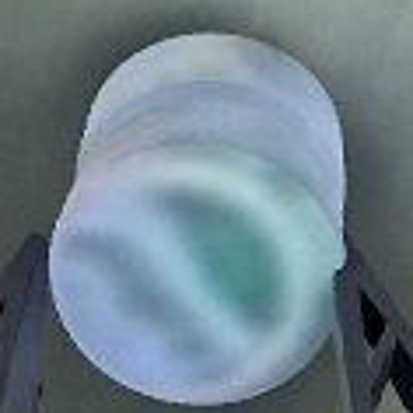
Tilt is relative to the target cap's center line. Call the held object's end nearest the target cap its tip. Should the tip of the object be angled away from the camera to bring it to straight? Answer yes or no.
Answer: no
